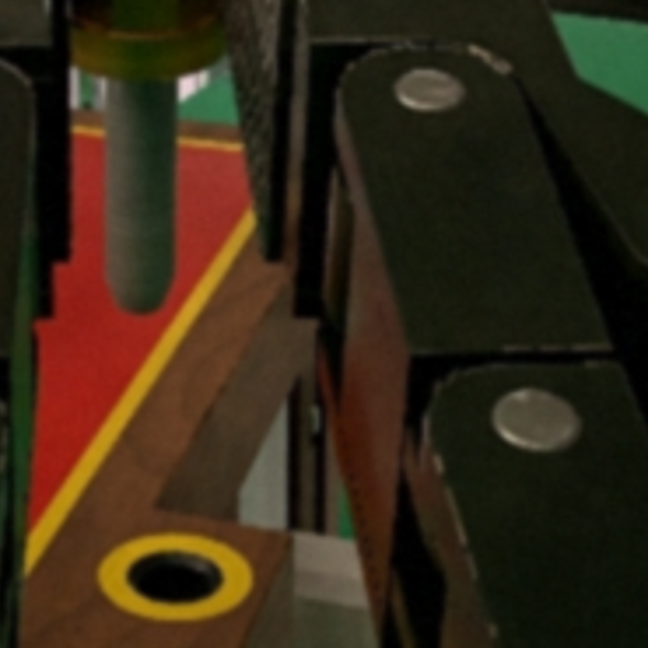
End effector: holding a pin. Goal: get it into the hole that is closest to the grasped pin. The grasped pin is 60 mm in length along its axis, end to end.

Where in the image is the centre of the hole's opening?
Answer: (174, 576)
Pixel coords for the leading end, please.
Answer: (139, 304)
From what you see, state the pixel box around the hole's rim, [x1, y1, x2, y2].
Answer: [132, 552, 217, 600]
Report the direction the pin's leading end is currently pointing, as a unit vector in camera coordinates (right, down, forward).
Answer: [0.02, 0.92, 0.38]
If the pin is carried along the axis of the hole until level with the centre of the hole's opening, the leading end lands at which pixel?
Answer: (143, 538)
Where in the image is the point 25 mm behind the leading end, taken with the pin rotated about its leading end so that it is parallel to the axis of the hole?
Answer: (135, 24)
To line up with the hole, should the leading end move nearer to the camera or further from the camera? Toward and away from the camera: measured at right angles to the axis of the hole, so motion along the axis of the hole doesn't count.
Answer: nearer
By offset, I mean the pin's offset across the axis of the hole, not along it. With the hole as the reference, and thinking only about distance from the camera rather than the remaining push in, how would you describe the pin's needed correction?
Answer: Closer to the camera
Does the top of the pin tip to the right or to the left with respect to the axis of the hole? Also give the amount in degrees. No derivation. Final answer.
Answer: right, 1°
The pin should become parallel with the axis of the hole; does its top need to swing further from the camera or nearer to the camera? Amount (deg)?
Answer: further, 5°
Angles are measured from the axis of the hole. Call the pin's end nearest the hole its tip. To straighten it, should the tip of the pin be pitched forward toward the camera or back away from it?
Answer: The tip should be pitched forward toward the camera.
